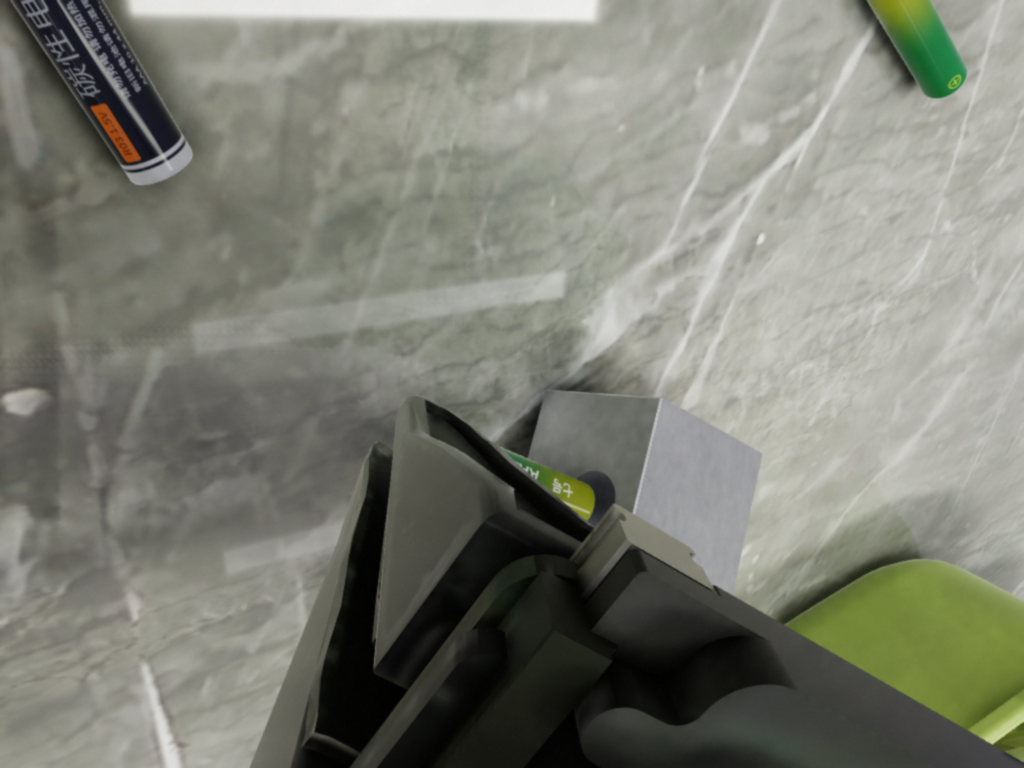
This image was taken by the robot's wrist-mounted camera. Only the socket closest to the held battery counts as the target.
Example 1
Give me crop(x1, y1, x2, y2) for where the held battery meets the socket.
crop(530, 450, 660, 580)
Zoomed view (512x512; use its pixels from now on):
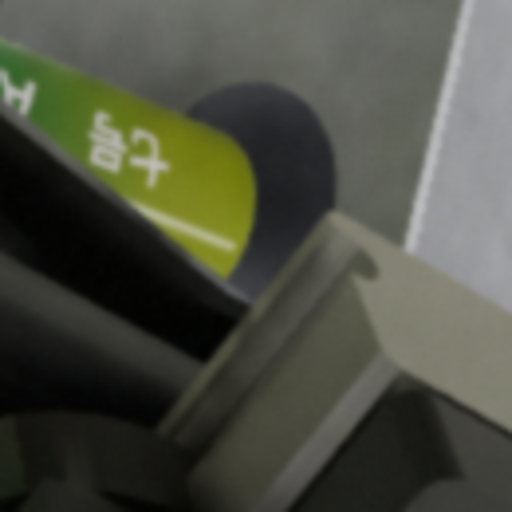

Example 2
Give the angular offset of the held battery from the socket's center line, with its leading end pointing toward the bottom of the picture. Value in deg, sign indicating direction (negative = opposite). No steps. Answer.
2

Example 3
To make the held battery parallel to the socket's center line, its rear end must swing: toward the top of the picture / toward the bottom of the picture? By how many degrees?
down, 2°

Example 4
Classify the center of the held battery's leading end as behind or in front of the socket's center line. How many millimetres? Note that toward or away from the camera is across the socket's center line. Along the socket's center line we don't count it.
behind, 0.1 mm

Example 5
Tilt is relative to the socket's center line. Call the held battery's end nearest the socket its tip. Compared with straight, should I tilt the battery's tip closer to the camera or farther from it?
Farther from the camera.

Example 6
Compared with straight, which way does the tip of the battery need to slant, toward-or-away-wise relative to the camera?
Away from the camera
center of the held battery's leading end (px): (194, 221)
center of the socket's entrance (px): (236, 201)
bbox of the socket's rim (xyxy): [141, 82, 335, 323]
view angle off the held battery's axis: 50°
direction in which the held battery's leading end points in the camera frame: [0.76, 0.37, 0.54]
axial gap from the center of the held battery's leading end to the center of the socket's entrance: 2.7 mm
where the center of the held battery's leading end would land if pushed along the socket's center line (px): (224, 232)
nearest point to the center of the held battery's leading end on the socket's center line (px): (206, 190)
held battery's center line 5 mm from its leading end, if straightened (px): (137, 201)
